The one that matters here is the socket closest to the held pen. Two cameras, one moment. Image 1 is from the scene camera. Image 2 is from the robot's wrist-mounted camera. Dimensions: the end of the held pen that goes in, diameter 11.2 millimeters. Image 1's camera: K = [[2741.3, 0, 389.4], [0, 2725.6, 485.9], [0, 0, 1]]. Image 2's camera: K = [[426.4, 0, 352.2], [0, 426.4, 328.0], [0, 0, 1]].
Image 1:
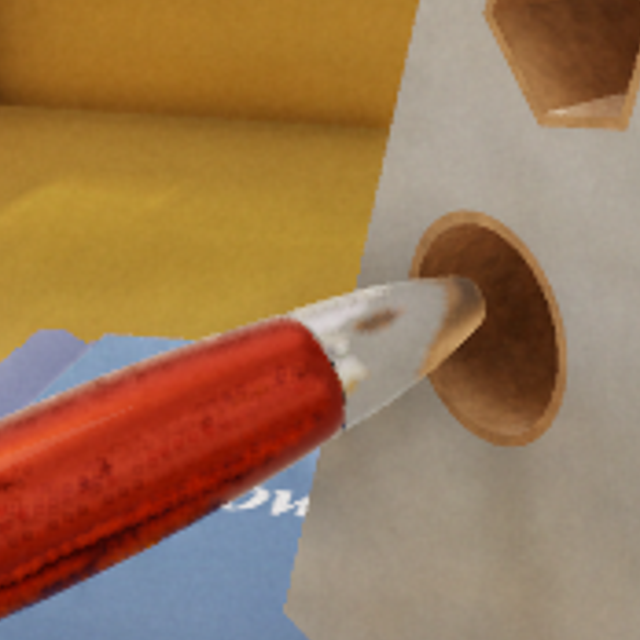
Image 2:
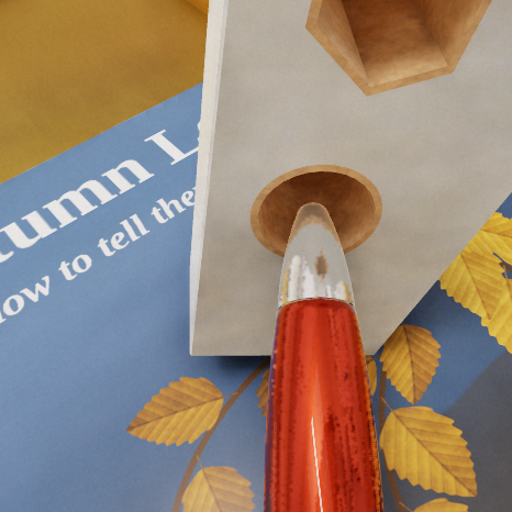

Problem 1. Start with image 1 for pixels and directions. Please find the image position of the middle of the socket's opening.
[485, 329]

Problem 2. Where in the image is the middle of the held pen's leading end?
[473, 297]

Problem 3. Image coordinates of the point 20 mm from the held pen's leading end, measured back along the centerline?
[254, 400]

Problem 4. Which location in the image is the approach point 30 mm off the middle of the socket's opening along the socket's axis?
[164, 431]

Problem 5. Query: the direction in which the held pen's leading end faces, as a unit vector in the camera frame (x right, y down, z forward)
[0.83, -0.41, 0.38]

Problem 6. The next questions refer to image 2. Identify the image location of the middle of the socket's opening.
[317, 219]

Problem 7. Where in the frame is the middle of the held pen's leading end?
[312, 209]

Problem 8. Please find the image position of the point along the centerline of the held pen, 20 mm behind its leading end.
[318, 349]

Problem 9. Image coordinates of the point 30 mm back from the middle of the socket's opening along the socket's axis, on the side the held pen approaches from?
[356, 420]

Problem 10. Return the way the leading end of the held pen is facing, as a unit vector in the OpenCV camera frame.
[-0.06, -0.95, 0.30]

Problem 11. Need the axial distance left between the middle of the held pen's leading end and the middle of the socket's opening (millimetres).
0.6

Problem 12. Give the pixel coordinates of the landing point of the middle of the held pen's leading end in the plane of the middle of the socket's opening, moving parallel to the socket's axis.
[312, 206]

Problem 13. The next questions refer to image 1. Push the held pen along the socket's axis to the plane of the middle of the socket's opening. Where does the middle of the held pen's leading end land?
[479, 295]

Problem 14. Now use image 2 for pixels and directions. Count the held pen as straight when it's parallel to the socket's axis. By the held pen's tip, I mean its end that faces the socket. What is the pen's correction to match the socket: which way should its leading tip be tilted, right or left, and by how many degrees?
Left, 7 degrees

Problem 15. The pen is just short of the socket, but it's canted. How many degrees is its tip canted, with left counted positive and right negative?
-7°

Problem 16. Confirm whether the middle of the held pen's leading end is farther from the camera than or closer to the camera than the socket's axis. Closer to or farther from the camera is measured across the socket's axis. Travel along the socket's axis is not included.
Closer

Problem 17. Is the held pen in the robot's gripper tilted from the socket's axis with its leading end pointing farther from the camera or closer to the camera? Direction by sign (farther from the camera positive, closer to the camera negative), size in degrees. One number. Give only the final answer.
-11

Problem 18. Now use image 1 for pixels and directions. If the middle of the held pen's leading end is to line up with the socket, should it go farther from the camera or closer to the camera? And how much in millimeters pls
0.6 mm farther

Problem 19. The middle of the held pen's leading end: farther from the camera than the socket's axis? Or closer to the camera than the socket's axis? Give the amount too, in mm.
0.6 mm closer

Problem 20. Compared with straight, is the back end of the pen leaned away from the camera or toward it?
Away from the camera

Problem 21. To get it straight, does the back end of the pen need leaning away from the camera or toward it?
Toward the camera
